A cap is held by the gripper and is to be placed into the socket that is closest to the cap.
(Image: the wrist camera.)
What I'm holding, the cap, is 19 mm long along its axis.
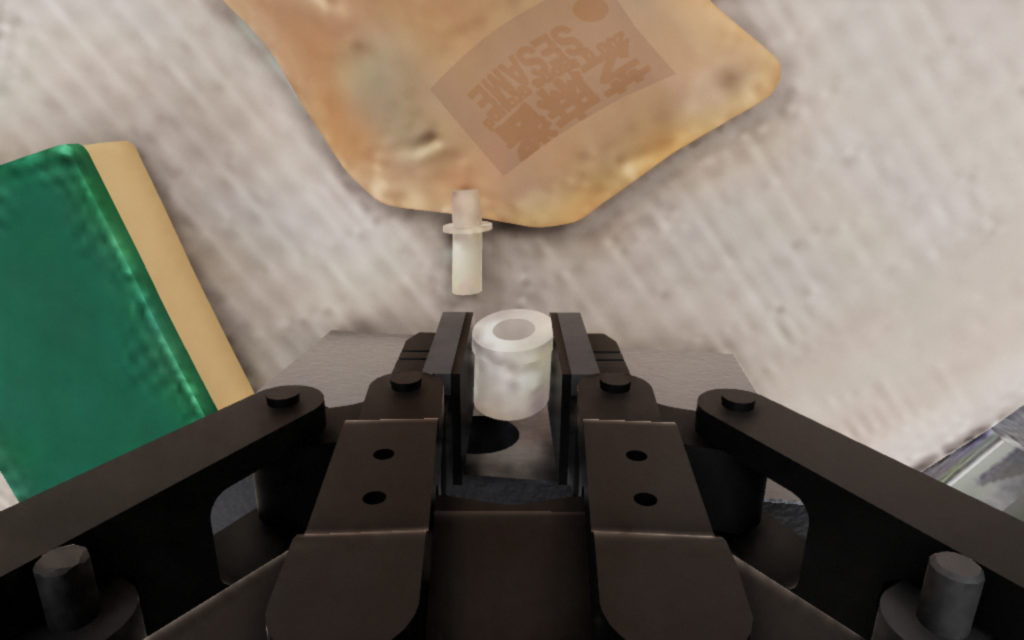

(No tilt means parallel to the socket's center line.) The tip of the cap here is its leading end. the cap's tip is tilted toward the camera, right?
no

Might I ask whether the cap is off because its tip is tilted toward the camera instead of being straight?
No

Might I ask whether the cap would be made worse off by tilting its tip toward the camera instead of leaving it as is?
No

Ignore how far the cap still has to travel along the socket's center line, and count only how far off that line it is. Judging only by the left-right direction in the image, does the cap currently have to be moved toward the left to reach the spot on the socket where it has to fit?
Yes

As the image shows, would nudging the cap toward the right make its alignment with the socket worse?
Yes

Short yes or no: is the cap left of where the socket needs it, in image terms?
No

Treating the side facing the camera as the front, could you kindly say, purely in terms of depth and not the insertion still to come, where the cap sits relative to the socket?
Behind it

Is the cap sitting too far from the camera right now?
Yes
